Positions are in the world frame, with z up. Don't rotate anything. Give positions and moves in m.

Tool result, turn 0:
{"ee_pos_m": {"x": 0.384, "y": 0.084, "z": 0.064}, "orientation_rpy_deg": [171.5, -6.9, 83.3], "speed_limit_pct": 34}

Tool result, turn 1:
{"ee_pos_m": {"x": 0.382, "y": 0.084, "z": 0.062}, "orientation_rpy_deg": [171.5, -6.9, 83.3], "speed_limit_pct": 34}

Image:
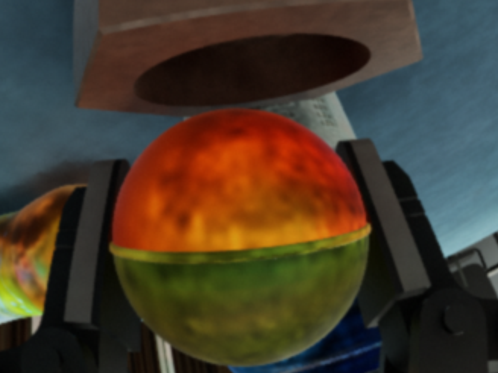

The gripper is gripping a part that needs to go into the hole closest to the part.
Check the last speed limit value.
34%
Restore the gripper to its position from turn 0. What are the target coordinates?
{"x": 0.384, "y": 0.084, "z": 0.064}
